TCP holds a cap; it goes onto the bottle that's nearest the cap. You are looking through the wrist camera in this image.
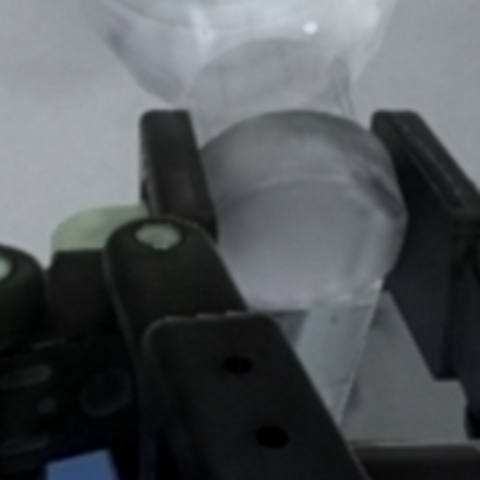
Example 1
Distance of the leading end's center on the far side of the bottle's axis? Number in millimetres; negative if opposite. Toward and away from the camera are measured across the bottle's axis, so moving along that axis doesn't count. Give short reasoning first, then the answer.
Leading end at (285, 179), bottle at (278, 143)
Gap along the axis ≈ 5.1 mm
Pushed straight on, it lands at (279, 152)
Its miss has a component of 9.2 px to the far side
Scale that way ≈ 4.59 px/mm
Offset = 9.2 / 4.59 = 2.0 mm
So: 2.0

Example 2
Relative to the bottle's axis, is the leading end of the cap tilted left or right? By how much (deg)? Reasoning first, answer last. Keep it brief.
Leading end at (285, 179)
10 mm back along its center line: (296, 236)
If it were straight, that would be at (297, 236)
The difference has a component of 0.9 px left
At about 7.47 px/mm, that's 0.9 / 7.47 = 0.1 mm
Its rear end leans asin(0.1 / 10) = 1° that way, so its leading end points right
So: 1° right

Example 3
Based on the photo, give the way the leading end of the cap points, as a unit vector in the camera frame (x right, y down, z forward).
[-0.03, -0.64, 0.77]
